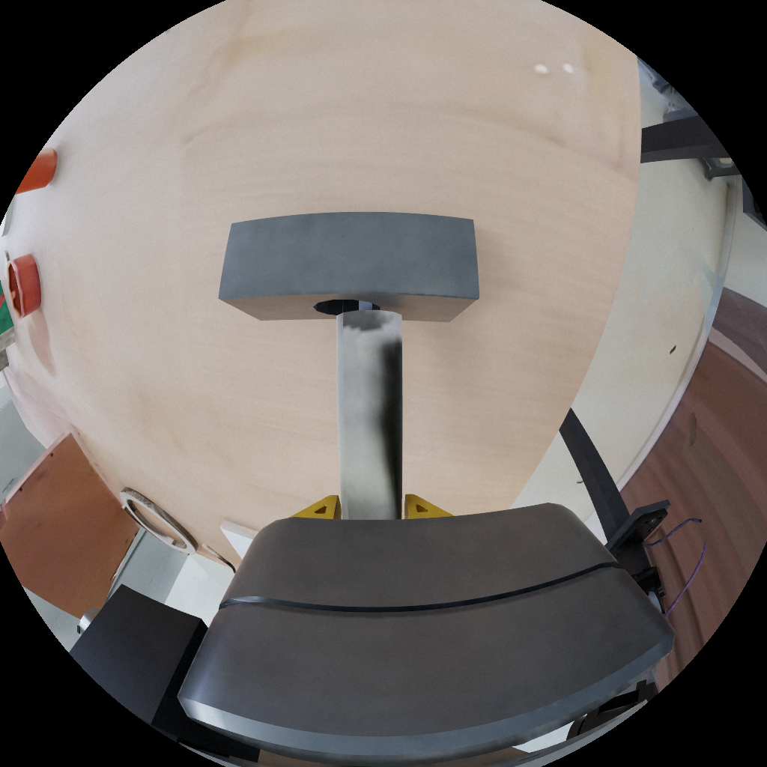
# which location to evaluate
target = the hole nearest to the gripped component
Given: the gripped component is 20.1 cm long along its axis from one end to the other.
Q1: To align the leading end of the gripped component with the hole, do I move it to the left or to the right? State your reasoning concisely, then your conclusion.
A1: Leading end at (369, 316), hole at (347, 308)
Gap along the axis ≈ 4.1 mm
Pushed straight in, it lands at (369, 306)
Its miss has a component of 22.4 px to the right
Scale that way ≈ 2.39 px/mm
Offset = 22.4 / 2.39 = 9.4 mm
=> Left
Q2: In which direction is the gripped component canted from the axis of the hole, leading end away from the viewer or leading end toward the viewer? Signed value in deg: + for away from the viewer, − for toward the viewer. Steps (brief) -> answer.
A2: If it were straight, the gripped component would be seen about 77° from end-on
It's seen about 79° from end-on
Its tail end leans 79 - 77 = 2° away from the viewer, so its leading end points toward the viewer
=> -2
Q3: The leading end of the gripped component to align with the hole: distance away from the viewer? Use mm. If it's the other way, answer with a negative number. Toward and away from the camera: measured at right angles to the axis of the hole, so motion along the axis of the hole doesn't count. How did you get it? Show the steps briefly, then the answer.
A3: Leading end at (369, 316), hole at (347, 308)
Gap along the axis ≈ 4.1 mm
Pushed straight in, it lands at (369, 306)
Its miss has a component of 2.7 px toward the viewer
Scale that way ≈ 0.6 px/mm
Offset = 2.7 / 0.6 = 4.5 mm
=> 4.5
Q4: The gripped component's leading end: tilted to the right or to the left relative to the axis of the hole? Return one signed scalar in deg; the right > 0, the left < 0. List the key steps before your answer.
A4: Leading end at (369, 316)
50 mm back along its center line: (368, 437)
If it were straight, that would be at (366, 438)
The difference has a component of 2.0 px to the right
At about 2.43 px/mm, that's 2.0 / 2.43 = 0.8 mm
Its tail end leans asin(0.8 / 50) = 1° that way, so its leading end points to the left
=> -1
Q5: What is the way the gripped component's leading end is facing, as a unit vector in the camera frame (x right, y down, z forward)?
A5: [0.01, -1.00, -0.04]
